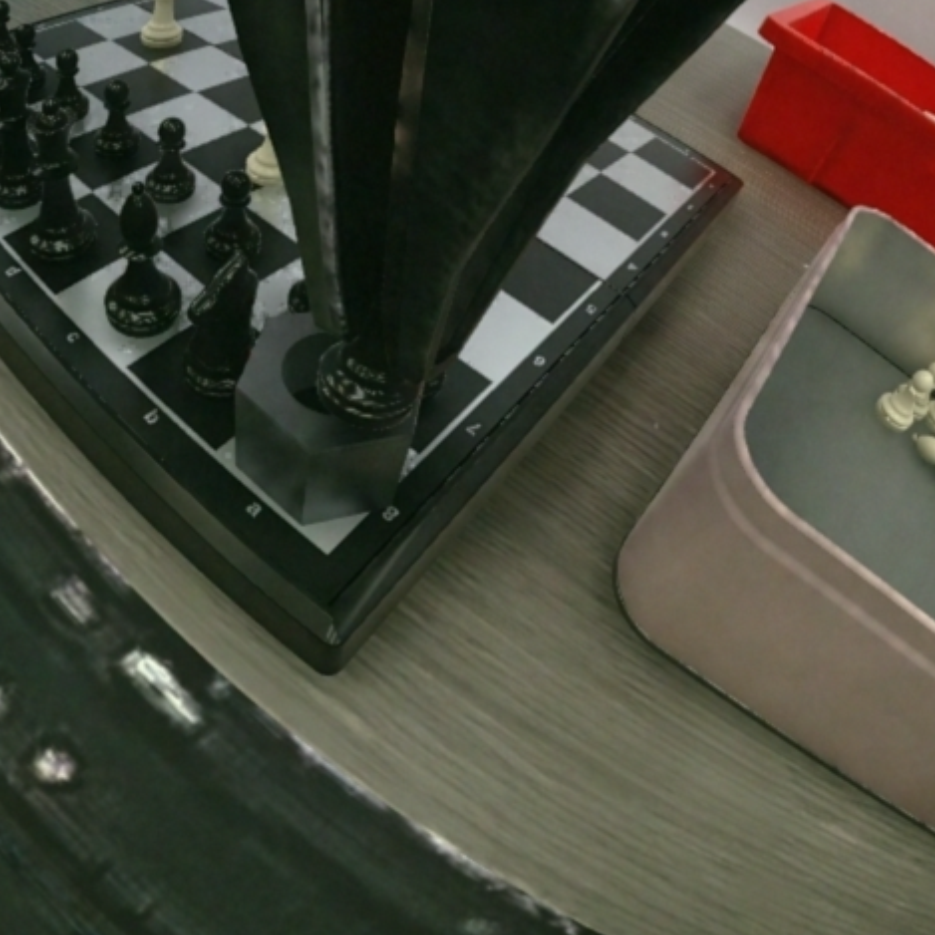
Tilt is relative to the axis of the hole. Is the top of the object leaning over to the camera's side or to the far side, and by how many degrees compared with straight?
To the far side, 10 degrees.
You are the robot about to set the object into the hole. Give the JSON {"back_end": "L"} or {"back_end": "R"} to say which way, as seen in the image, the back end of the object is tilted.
{"back_end": "R"}
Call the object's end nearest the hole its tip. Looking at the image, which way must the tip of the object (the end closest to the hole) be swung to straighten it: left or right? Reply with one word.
right
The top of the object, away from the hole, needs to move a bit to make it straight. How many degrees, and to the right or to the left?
5° to the left
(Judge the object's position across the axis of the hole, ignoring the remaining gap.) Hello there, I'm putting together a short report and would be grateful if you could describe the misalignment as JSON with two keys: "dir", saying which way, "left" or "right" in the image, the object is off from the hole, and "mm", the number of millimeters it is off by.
{"dir": "right", "mm": 5.8}
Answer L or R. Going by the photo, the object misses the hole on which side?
R
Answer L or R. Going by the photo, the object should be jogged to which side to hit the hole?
L
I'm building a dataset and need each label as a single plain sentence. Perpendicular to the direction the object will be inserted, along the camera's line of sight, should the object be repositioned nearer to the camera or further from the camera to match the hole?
It should be repositioned further from the camera.
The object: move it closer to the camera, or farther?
Farther
